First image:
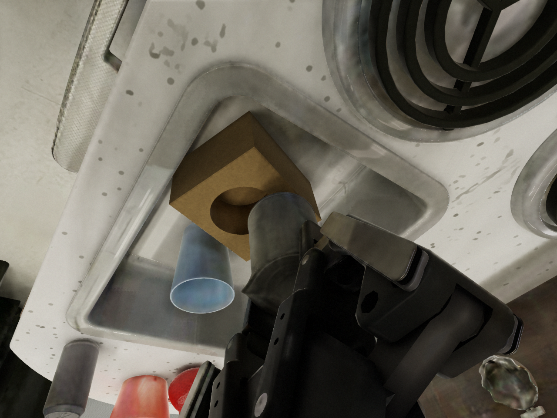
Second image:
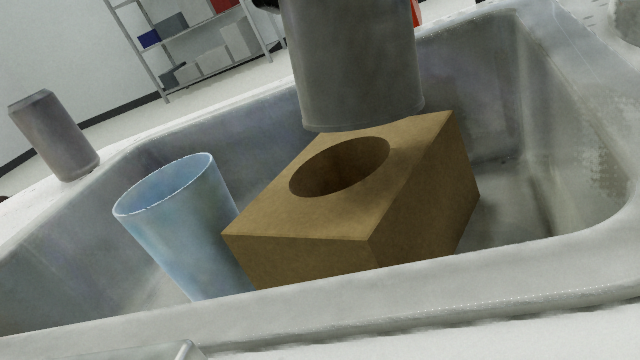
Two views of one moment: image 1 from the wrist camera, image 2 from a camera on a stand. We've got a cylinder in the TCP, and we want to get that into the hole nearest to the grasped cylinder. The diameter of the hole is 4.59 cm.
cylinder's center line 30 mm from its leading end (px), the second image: (347, 26)

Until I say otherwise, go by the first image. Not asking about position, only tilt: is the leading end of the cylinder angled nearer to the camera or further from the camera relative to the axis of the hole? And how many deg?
further, 14°

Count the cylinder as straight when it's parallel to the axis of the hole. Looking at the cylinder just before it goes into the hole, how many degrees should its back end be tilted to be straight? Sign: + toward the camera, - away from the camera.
-14°

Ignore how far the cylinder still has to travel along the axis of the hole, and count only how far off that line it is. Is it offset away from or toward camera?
Toward
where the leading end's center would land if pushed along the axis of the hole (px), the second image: (384, 167)

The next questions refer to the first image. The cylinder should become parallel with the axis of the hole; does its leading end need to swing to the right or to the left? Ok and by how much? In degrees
left, 1°
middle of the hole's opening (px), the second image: (338, 164)

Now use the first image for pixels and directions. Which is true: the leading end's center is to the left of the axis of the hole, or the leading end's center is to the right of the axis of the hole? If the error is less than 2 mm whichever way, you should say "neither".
right
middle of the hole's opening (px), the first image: (243, 212)
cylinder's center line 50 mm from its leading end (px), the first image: (292, 273)
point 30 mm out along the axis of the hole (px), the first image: (246, 244)
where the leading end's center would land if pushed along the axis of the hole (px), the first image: (277, 198)
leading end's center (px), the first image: (281, 222)
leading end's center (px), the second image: (362, 113)

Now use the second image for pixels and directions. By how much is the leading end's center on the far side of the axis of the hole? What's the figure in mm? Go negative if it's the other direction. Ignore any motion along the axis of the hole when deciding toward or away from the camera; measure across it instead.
-19.9

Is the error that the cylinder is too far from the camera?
No
